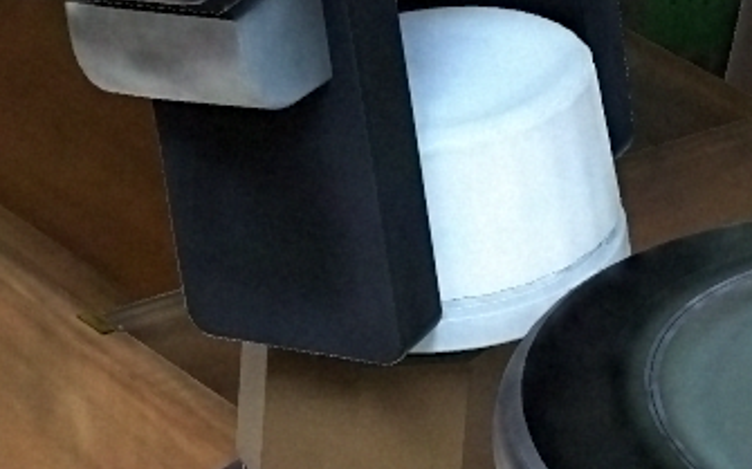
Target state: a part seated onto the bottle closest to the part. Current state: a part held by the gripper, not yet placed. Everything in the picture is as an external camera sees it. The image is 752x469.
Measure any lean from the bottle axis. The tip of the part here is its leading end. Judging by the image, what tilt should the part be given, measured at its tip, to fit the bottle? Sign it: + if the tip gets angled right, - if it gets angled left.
-11.2°

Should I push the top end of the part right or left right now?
Right

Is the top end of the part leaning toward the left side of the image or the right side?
Left side

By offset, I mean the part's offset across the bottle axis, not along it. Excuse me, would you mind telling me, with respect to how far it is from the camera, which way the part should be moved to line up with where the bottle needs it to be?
Farther from the camera

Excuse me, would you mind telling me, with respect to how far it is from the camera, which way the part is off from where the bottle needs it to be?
Too near the camera

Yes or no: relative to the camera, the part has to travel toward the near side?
No

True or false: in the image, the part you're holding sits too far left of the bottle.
False
